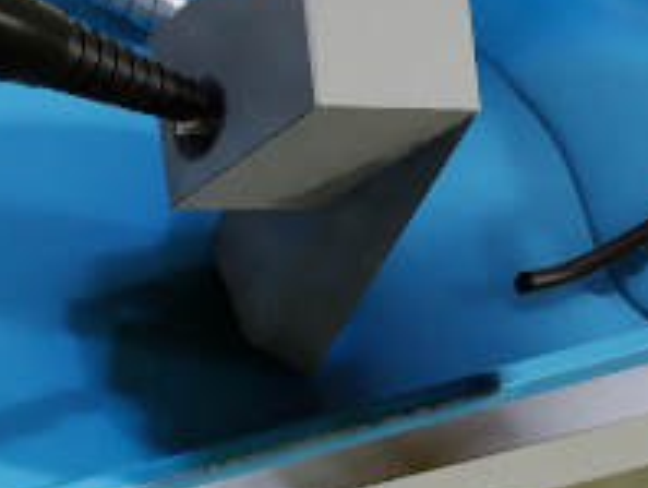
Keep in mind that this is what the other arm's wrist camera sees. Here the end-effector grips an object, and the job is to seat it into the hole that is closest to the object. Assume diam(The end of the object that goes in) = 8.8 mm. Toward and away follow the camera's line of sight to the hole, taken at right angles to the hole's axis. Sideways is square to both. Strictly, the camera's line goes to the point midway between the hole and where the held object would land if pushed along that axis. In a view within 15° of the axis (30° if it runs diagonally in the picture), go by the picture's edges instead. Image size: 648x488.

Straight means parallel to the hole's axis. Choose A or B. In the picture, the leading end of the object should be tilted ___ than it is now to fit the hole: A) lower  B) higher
B
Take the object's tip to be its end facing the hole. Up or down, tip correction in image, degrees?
Up 11°
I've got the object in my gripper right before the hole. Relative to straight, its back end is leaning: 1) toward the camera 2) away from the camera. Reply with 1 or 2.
1
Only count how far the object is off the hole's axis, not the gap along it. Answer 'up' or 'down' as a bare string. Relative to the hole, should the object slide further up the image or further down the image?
down
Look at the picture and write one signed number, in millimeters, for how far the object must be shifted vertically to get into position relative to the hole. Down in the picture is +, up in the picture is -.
+2.3 mm
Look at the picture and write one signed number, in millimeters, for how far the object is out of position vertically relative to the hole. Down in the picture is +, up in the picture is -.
-2.3 mm
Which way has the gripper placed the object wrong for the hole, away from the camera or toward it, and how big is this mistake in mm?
Toward the camera, 1.3 mm.
